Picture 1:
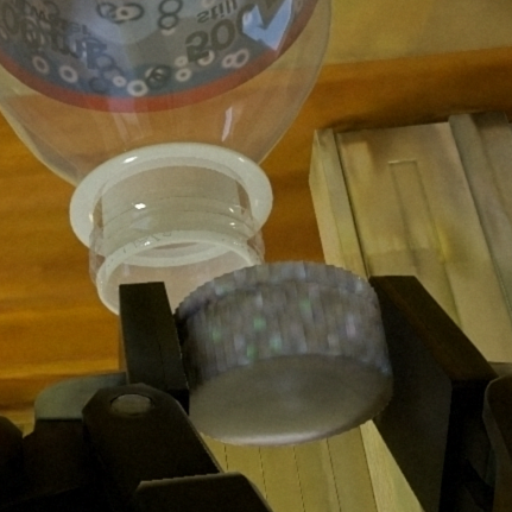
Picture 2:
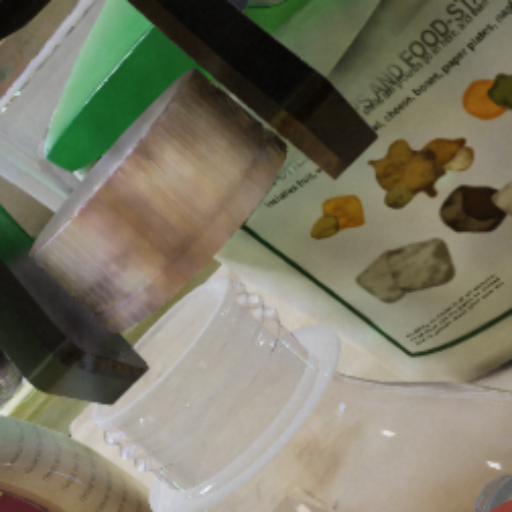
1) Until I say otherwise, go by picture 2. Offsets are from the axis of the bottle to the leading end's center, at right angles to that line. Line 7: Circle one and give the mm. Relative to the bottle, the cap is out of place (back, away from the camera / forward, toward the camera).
Forward, toward the camera, 2 mm

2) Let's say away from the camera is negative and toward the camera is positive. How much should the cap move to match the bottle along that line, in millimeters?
-2 mm

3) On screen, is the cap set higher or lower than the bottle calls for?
higher

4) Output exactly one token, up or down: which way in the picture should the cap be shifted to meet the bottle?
down

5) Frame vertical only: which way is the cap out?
Toward the top
